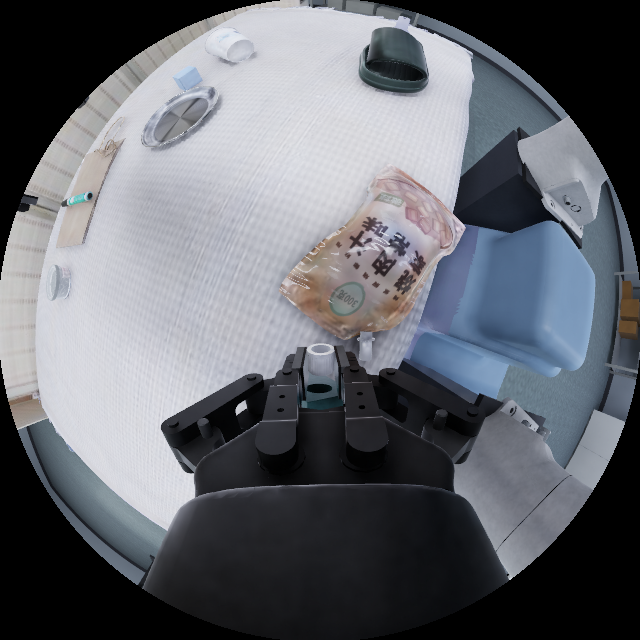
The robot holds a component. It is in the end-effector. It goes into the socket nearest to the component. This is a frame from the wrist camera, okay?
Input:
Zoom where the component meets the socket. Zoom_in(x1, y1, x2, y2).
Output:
zoom_in(270, 320, 370, 420)
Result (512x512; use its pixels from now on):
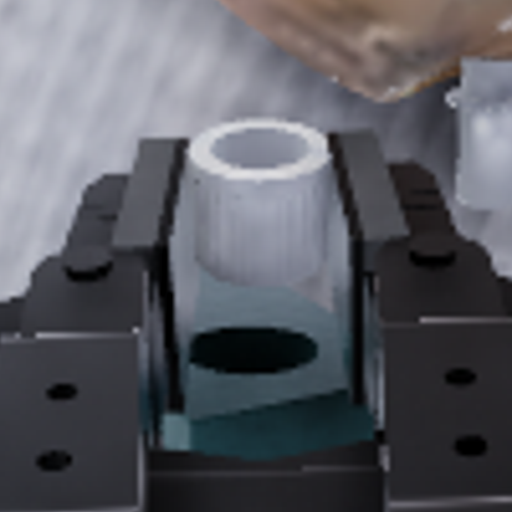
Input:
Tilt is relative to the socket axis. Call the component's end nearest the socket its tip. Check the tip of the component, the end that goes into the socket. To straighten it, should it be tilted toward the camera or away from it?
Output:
Toward the camera
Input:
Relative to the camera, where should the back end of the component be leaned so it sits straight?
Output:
Away from the camera
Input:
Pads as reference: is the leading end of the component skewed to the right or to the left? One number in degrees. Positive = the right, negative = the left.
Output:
-2
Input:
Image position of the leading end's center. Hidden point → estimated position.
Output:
[261, 255]
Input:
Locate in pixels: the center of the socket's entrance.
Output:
[249, 348]
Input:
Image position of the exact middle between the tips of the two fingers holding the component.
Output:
[261, 218]
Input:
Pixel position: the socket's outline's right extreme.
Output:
[319, 348]
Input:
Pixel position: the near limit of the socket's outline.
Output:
[249, 374]
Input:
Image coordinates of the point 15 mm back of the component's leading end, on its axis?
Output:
[260, 158]
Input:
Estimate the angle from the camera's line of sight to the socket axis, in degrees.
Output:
69°
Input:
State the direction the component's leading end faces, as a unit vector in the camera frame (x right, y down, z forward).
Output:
[0.01, 0.96, 0.29]
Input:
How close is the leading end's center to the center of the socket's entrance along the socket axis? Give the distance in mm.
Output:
14.2 mm
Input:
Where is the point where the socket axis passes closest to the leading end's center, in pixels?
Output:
[249, 254]
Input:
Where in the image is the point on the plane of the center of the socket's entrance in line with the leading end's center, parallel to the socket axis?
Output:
[261, 350]
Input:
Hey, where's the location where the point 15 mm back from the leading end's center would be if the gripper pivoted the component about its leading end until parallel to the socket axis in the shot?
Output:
[262, 150]
